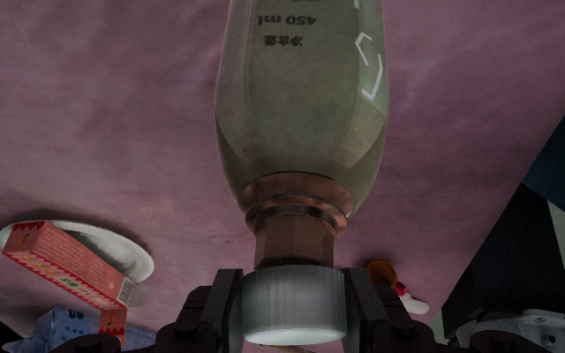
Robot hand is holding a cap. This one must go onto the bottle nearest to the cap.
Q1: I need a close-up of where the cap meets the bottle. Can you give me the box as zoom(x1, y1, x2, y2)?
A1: zoom(220, 183, 390, 353)
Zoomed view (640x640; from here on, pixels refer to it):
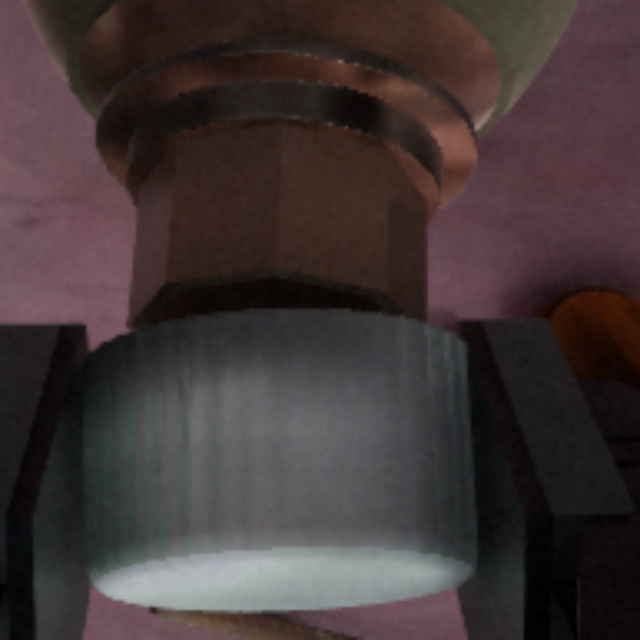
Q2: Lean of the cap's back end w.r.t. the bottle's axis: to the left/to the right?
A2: Right
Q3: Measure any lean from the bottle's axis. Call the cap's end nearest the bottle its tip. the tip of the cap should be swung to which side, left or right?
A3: right
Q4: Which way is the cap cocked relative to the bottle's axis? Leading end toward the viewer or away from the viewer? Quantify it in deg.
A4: 9° toward
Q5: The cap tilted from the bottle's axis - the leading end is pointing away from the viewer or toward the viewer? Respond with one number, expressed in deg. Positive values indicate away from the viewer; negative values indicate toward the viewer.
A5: -9
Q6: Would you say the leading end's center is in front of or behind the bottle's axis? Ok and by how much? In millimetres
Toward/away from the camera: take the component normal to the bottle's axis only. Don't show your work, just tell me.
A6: 7.0 mm in front
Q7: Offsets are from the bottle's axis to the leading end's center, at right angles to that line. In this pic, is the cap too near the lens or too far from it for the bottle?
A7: Too near
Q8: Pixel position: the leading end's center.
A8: (275, 359)
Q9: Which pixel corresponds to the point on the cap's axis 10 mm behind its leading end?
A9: (281, 495)
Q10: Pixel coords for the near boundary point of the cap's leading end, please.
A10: (281, 306)
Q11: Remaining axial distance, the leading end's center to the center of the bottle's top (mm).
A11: 5.1 mm
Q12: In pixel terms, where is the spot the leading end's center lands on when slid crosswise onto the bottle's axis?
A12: (273, 396)
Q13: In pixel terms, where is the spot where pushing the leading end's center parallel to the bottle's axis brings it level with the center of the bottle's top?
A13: (278, 296)
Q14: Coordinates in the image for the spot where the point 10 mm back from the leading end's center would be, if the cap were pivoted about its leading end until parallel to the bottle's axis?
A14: (268, 489)
